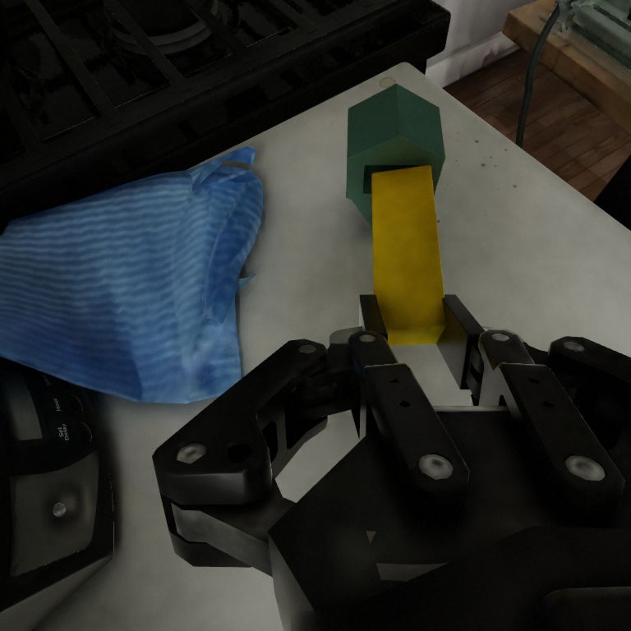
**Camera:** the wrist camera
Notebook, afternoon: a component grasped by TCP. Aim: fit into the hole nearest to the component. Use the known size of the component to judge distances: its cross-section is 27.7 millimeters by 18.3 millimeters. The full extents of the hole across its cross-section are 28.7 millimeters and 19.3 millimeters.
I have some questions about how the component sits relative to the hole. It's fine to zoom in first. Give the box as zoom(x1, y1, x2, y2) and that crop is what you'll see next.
zoom(280, 120, 590, 430)
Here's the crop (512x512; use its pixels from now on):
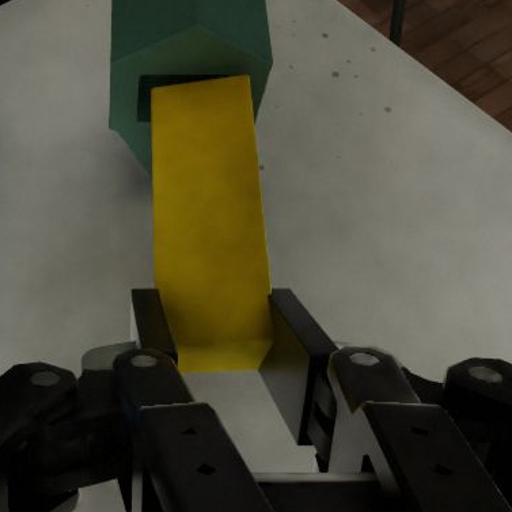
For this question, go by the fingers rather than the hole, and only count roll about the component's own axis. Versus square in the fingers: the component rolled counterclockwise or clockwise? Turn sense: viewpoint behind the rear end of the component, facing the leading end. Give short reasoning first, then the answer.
Across its leading end, its midline runs from [154, 108] to [249, 96]
Square in the fingers, that would run from [153, 102] to [248, 102]
So it's rolled about 11° counterclockwise
=> Counterclockwise
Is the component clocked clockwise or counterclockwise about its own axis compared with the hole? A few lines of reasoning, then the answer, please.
Across its leading end, its midline runs from [154, 108] to [249, 96]
Matched to the hole, that would run from [153, 102] to [248, 102]
So it's rolled about 11° counterclockwise
=> Counterclockwise
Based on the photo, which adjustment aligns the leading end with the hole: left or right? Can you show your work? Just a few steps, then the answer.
Leading end at [200, 102], hole at [185, 99]
Gap along the axis ≈ 2.3 mm
Pushed straight in, it lands at [200, 96]
Its miss has a component of 14.9 px right
Scale that way ≈ 3.42 px/mm
Offset = 14.9 / 3.42 = 4.4 mm
=> Left
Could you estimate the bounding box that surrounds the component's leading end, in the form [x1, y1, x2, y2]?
[150, 72, 249, 129]
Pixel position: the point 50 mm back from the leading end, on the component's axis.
[209, 244]
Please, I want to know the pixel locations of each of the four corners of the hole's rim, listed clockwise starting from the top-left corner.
[139, 74], [240, 74], [228, 122], [136, 121]
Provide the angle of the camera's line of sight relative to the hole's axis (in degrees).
46°
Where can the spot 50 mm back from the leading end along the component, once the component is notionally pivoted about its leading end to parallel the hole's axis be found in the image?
[208, 244]
